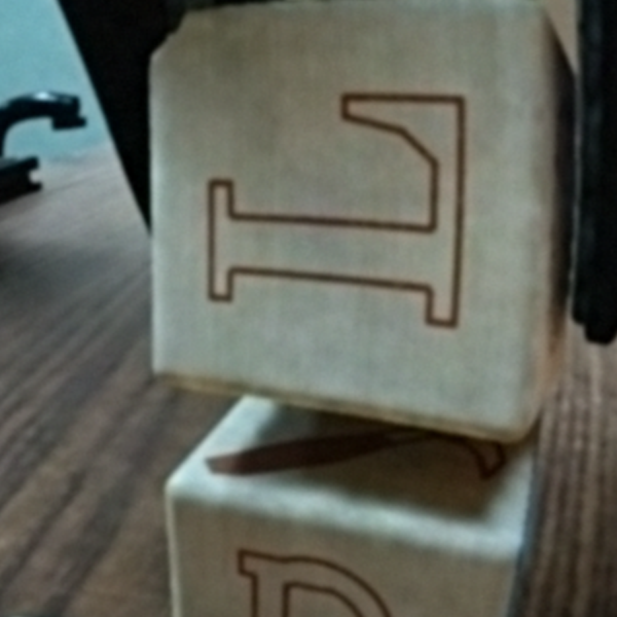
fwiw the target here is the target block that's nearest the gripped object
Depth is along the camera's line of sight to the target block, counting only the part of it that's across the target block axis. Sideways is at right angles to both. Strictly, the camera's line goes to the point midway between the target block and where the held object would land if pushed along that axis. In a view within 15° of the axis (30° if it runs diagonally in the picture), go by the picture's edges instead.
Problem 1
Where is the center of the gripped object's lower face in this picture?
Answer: [380, 378]
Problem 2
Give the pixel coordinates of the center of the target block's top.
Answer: [377, 429]
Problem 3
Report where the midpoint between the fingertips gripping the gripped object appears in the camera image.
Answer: [401, 273]
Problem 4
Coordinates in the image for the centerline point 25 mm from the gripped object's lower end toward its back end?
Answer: [389, 87]
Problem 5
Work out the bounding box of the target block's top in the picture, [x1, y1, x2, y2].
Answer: [158, 354, 546, 547]
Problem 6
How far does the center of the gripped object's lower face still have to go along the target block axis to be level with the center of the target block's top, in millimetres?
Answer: 5.1 mm
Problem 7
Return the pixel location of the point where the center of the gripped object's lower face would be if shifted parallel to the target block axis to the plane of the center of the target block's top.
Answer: [378, 431]
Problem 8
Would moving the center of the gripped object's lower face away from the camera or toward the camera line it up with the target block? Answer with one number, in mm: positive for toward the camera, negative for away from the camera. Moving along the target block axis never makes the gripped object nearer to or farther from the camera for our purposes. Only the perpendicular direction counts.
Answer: -0.4
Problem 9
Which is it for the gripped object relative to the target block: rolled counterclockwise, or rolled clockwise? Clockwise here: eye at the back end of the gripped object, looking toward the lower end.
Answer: Clockwise
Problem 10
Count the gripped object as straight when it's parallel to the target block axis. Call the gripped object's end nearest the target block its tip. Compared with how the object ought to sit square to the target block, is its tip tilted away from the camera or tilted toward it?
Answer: Toward it
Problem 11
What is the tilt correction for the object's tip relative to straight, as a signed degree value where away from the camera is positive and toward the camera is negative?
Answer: +11°
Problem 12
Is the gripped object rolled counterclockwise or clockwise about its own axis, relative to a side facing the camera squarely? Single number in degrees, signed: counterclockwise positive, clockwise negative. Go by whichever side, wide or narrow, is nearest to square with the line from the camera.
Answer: -16
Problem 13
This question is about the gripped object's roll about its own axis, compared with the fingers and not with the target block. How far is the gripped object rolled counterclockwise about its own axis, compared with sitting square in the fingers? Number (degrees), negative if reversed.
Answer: -6
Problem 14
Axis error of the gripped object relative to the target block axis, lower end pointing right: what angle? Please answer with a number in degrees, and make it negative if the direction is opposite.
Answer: -2
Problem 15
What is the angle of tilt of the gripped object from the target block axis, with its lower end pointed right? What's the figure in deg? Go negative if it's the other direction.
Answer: -2
